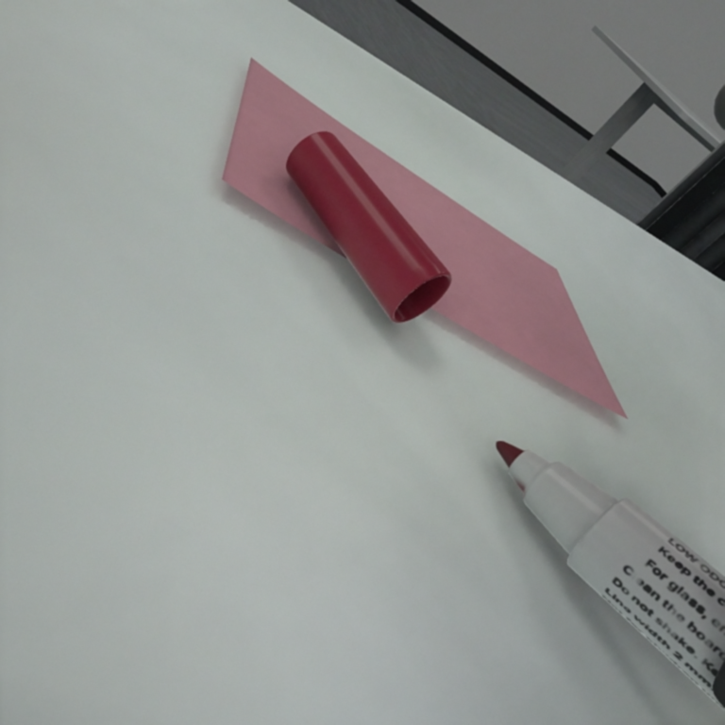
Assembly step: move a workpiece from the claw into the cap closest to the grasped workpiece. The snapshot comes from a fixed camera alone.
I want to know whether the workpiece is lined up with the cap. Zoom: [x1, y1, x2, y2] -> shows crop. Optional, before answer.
[270, 250, 670, 650]
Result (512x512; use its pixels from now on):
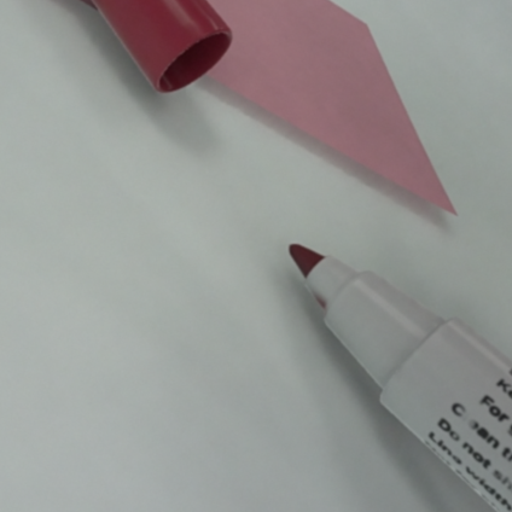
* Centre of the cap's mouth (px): (194, 62)
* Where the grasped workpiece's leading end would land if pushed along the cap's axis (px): (170, 87)
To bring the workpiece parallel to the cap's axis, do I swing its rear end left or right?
Left
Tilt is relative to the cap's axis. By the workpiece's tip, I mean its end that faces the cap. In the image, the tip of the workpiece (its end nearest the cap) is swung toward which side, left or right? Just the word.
left
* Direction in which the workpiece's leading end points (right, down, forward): [-0.64, -0.59, 0.49]
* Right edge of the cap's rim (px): (229, 36)
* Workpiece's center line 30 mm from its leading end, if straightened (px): (415, 412)
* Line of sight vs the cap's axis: 70°
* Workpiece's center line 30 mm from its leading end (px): (447, 383)
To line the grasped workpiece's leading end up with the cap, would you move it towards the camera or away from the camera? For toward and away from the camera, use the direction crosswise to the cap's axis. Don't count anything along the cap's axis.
Towards
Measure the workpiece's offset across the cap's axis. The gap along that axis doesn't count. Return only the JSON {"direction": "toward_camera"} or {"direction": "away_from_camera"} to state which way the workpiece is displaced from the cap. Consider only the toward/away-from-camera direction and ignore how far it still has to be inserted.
{"direction": "away_from_camera"}
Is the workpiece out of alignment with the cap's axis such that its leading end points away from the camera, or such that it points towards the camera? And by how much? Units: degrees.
Away, 10°
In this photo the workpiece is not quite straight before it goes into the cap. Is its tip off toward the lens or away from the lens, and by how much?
Away from the lens, 10°
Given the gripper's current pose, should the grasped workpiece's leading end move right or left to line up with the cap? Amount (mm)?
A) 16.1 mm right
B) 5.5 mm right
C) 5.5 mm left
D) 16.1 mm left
B
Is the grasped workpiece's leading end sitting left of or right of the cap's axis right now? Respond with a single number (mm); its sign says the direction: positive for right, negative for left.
-5.5
